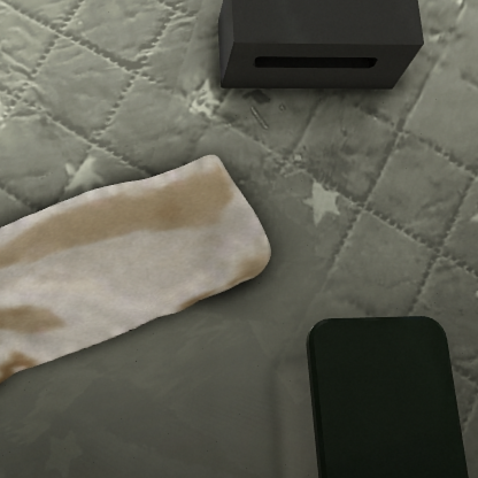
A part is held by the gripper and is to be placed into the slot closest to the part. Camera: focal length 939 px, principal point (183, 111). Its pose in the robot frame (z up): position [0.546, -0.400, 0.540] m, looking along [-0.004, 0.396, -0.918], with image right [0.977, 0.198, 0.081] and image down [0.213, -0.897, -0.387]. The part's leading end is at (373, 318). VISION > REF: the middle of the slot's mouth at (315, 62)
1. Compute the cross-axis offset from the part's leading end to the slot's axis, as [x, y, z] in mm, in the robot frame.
[-11.0, -2.6, -23.6]
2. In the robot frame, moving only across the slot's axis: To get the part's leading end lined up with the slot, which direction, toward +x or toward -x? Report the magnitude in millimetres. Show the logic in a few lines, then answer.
Move to the right ≈ -17.1 mm, along [0.94, 0.22, 0.26]
Move away from the viewer ≈ 19.9 mm, along [0.26, 0.06, -0.97]
x: -17.1 × 0.94 + 19.9 × 0.26 = -10.9 mm
Answer: 10.9 mm -x
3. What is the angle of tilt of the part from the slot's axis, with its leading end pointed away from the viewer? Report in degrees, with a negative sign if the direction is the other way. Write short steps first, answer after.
If it were straight, the part would be seen about 80° from end-on
It's seen about 79° from end-on
Its tail end leans 80 - 79 = 1° toward the viewer, so its leading end points away from the viewer
Answer: 1
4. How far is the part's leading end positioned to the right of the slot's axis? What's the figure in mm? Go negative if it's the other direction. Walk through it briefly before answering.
Leading end at (373, 318), slot at (315, 62)
Gap along the axis ≈ 148.1 mm
Pushed straight in, it lands at (344, 43)
Its miss has a component of 31.2 px to the right
Scale that way ≈ 1.83 px/mm
Offset = 31.2 / 1.83 = 17.0 mm
Answer: 17.0
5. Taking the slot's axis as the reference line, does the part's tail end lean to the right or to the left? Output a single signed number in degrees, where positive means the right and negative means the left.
1
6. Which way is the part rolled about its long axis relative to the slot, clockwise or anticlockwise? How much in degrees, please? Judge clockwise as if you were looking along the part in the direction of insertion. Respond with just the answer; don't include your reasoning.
0°
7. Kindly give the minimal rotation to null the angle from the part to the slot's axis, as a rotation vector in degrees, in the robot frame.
[1, 0, -1]
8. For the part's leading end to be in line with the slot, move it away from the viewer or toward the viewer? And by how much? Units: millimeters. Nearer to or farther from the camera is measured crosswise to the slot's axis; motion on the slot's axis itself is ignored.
19.9 mm away
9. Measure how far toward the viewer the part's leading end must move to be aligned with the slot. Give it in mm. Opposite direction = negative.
-19.9
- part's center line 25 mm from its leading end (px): (380, 371)
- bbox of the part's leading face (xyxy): [314, 315, 433, 322]
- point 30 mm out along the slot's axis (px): (319, 111)
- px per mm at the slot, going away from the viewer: 0.8
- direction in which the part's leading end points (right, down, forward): [-0.04, -0.91, 0.41]
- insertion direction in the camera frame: [-0.03, -0.92, 0.39]
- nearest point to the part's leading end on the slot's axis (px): (339, 327)
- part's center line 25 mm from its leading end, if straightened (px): (379, 372)
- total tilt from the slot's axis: 2°
